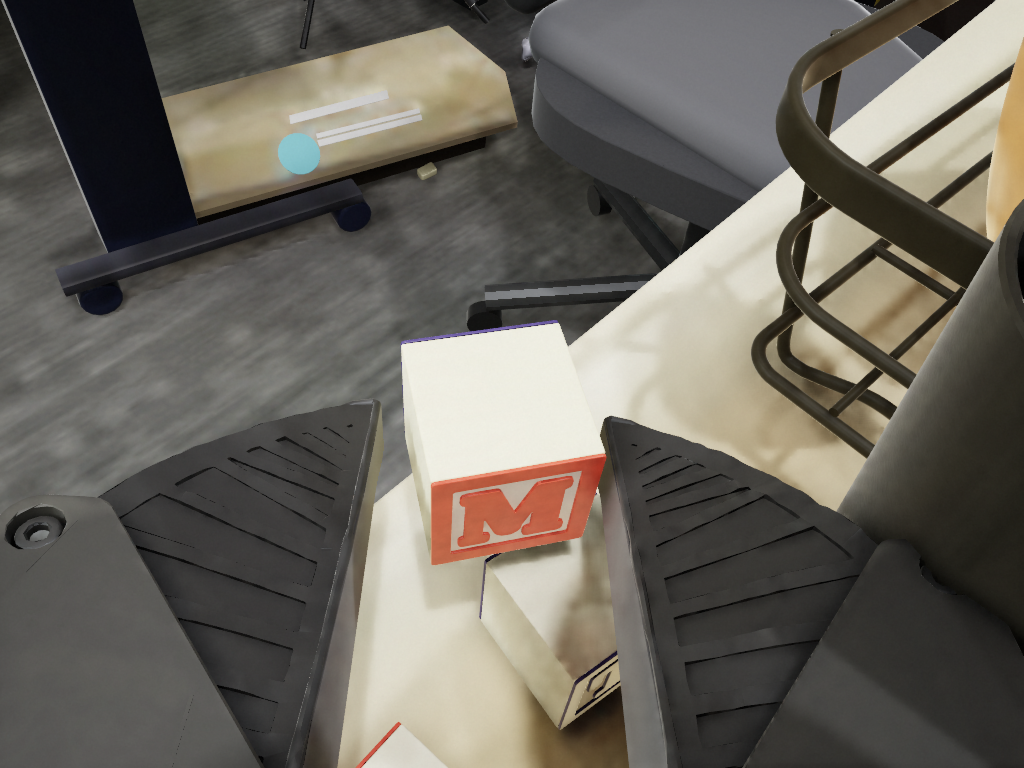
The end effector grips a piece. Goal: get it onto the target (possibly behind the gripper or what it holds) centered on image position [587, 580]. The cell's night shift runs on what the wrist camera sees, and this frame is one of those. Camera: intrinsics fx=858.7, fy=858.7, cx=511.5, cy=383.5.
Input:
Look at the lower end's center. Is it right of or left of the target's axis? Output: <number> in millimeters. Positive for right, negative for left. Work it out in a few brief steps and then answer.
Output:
Lower end at (490, 483), target at (587, 580)
Gap along the axis ≈ 11.8 mm
Pushed straight on, it lands at (487, 513)
Its miss has a component of 110.1 px left
Scale that way ≈ 4.94 px/mm
Offset = 110.1 / 4.94 = 22.3 mm
=> -22.3
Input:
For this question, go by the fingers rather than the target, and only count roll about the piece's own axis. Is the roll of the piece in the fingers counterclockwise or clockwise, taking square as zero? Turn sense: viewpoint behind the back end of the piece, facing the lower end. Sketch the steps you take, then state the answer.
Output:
Across its lower end, its midline runs from (417, 496) to (561, 471)
Square in the fingers, that would run from (416, 479) to (563, 486)
So it's rolled about 14° counterclockwise
=> counterclockwise
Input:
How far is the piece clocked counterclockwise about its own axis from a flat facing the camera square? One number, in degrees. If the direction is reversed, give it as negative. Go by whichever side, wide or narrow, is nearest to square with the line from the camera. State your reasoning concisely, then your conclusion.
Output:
Across its lower end, its midline runs from (417, 496) to (561, 471)
Square to the camera, that would run from (416, 475) to (563, 491)
So it's rolled about 18° counterclockwise
=> 18
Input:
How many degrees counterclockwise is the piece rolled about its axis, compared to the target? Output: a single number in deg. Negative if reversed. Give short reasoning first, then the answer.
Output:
Across its lower end, its midline runs from (417, 496) to (561, 471)
Matched to the target, that would run from (427, 519) to (549, 449)
So it's rolled about 22° clockwise
=> -22
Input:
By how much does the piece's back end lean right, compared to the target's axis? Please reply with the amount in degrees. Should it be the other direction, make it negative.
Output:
1
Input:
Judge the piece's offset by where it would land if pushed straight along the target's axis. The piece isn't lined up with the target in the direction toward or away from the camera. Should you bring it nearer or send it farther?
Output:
Nearer
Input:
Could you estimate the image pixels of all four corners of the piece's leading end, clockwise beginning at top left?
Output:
(404, 432), (541, 410), (582, 537), (431, 566)
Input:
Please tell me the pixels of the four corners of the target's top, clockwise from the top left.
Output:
(482, 559), (596, 489), (692, 600), (576, 685)
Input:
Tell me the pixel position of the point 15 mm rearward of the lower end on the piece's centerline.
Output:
(494, 441)
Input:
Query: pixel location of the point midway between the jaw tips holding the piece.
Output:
(495, 401)
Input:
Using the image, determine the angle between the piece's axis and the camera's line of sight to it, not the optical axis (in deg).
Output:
31
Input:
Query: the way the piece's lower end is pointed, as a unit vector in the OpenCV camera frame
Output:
[-0.08, 0.60, 0.80]
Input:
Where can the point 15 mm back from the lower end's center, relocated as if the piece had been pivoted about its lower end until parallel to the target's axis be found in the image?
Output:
(494, 440)
